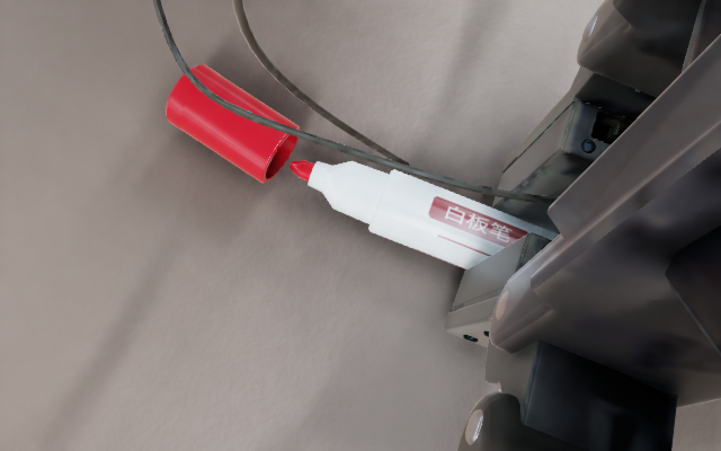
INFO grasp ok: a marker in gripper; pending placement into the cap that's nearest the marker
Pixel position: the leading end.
(290, 164)
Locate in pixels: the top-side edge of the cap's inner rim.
(297, 132)
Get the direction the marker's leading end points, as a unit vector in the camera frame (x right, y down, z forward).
[-0.93, -0.37, 0.03]
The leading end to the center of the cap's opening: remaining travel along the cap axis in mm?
3 mm
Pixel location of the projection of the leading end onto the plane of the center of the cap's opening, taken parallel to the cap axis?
(281, 158)
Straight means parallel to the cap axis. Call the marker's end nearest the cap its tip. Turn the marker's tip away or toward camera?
away
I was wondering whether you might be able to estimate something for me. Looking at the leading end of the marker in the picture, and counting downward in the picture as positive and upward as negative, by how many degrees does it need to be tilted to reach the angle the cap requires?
-12°
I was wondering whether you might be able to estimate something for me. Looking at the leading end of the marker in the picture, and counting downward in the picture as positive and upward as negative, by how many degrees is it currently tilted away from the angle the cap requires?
+12°
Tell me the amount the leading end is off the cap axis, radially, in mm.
2 mm
